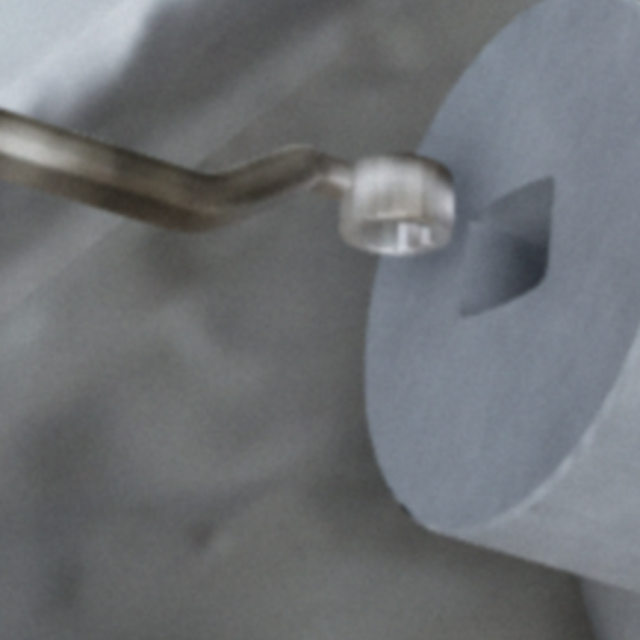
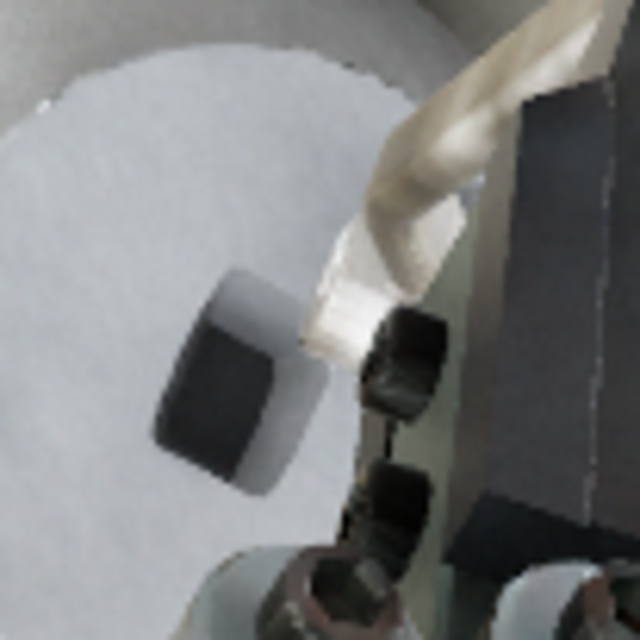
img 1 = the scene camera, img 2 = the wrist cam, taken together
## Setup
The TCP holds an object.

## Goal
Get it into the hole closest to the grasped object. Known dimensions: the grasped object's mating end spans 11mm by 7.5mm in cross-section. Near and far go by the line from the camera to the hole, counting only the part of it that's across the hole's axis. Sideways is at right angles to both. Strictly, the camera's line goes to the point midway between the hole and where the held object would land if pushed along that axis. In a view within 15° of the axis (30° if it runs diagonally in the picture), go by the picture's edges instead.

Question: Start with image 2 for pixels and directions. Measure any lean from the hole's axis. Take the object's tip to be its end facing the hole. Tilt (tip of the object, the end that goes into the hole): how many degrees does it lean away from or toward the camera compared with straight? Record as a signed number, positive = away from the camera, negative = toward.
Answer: -3°
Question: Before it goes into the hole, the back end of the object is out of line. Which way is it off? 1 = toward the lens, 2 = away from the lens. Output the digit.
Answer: 2
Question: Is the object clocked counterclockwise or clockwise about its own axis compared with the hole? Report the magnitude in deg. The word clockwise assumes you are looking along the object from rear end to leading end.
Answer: 1° counterclockwise
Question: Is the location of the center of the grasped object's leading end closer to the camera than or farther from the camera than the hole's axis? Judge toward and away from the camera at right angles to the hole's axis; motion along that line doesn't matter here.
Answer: farther
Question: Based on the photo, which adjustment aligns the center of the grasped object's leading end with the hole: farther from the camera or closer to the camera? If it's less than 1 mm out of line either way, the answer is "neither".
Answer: closer
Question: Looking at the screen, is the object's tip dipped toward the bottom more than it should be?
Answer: Yes
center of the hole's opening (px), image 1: (506, 247)
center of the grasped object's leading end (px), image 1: (448, 217)
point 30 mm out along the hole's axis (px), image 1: (226, 147)
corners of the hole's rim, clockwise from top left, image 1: (470, 212), (556, 169), (545, 286), (457, 324)
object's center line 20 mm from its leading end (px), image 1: (262, 160)
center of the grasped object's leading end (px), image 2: (346, 318)
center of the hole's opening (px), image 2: (248, 381)
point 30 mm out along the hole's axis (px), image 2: (372, 314)
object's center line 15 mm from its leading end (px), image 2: (413, 266)
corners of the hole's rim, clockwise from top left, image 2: (225, 258), (353, 328), (272, 507), (140, 436)
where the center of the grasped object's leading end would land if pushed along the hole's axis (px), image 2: (336, 323)
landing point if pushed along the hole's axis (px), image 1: (470, 224)
